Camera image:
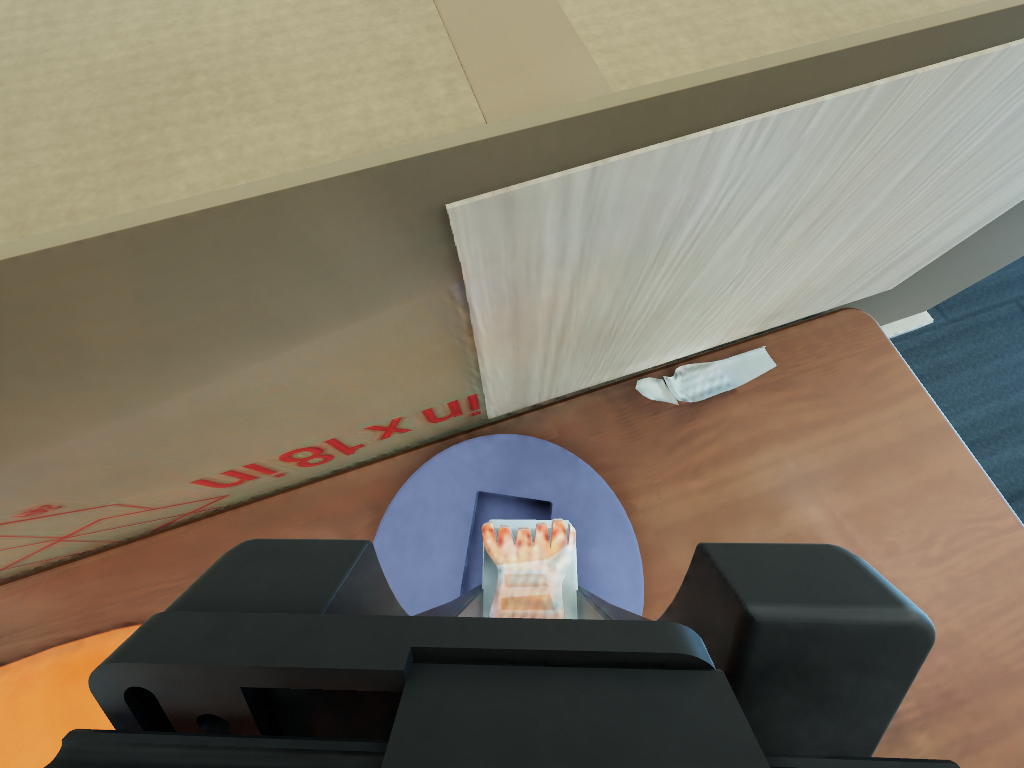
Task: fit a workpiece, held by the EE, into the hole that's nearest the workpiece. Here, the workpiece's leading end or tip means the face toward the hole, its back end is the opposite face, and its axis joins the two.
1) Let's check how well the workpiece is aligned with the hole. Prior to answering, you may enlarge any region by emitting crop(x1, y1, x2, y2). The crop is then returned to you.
crop(340, 378, 730, 768)
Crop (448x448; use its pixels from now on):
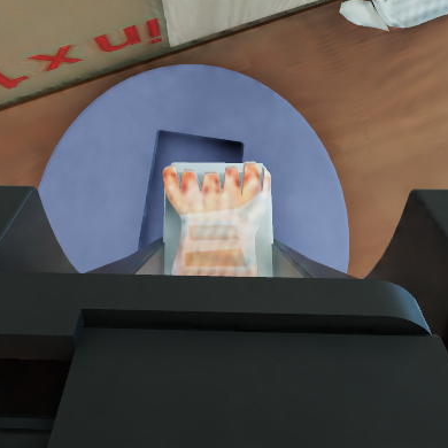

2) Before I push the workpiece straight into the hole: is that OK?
No. Swing the workpiece's back end 4.6 degrees up in the image, pivoting on its leading end. Turn it 7.8 degrees clockwise, as seen from its back end. Move the workpiece 11 mm left and 8 mm up in the image. Then push it straight in.
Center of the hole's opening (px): x=189, y=222
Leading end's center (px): x=217, y=256
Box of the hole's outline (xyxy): [127, 129, 244, 329]
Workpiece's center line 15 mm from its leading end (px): x=218, y=273
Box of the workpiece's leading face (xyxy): [167, 162, 270, 363]
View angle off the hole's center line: 10.8 degrees
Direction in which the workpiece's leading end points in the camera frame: [0.04, 0.23, 0.97]
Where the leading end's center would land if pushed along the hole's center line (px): x=216, y=244
